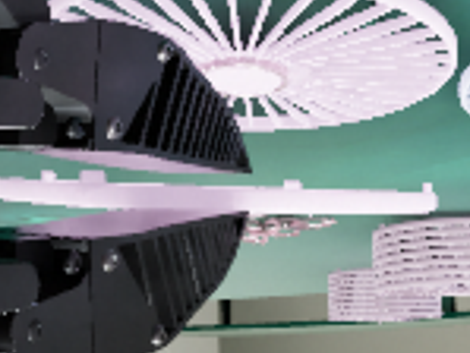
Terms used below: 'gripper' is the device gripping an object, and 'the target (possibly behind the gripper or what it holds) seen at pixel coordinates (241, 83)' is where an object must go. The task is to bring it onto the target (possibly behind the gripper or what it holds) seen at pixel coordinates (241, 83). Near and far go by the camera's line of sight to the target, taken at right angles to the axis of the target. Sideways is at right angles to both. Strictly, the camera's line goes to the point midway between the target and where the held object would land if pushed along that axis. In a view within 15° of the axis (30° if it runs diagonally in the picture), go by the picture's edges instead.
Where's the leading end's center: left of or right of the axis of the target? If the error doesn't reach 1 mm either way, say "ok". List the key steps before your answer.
Leading end at (216, 177), target at (241, 83)
Gap along the axis ≈ 30.6 mm
Pushed straight on, it lands at (218, 86)
Its miss has a component of 22.1 px left
Scale that way ≈ 3.0 px/mm
Offset = 22.1 / 3.0 = 7.4 mm
Answer: Left
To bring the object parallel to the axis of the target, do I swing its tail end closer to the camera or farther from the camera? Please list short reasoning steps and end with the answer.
If it were straight, the object would be seen about 78° from end-on
It's seen about 90° from end-on
Its tail end leans 90 - 78 = 12° farther from the camera, so its leading end points closer to the camera
Answer: Closer
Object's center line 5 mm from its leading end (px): (215, 193)
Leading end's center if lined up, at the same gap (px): (238, 175)
